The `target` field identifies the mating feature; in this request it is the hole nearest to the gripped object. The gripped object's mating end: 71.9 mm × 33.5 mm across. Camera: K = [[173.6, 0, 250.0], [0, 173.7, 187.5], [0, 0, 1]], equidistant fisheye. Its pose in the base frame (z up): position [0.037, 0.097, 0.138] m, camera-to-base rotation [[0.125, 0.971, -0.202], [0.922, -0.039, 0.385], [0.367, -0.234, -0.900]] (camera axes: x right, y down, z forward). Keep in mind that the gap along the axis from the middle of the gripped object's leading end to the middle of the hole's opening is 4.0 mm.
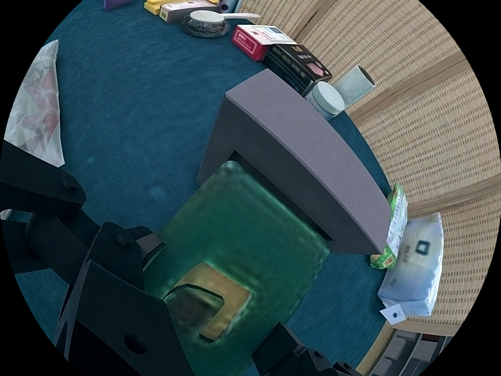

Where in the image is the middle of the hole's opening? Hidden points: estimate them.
[273, 205]
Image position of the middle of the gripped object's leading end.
[272, 211]
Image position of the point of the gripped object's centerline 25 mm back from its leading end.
[247, 248]
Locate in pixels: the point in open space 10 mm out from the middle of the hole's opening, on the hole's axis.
[263, 219]
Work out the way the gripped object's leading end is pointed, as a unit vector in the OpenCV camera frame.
[0.55, -0.73, 0.41]
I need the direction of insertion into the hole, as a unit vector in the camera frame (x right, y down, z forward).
[0.55, -0.72, 0.41]
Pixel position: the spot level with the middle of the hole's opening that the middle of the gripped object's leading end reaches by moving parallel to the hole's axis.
[276, 205]
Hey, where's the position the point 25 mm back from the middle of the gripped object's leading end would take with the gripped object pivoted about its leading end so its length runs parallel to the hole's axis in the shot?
[247, 248]
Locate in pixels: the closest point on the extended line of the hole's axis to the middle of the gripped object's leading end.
[269, 210]
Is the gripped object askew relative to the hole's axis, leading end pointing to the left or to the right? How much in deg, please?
0°
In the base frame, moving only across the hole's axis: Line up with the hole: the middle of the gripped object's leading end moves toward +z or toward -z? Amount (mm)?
2.1 mm -z
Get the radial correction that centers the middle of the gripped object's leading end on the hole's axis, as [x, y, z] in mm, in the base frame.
[-0.6, -0.7, -2.1]
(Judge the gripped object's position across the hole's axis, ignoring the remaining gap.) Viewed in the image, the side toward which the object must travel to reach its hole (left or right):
Left
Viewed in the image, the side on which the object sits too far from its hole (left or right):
Right
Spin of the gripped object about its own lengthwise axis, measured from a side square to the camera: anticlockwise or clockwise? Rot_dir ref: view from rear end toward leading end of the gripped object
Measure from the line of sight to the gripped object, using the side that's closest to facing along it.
Clockwise
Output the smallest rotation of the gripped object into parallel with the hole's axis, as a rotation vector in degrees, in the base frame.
[0, 0, 0]
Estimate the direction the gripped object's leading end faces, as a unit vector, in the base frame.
[-0.72, 0.69, 0.00]
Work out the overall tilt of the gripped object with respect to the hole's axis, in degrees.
0
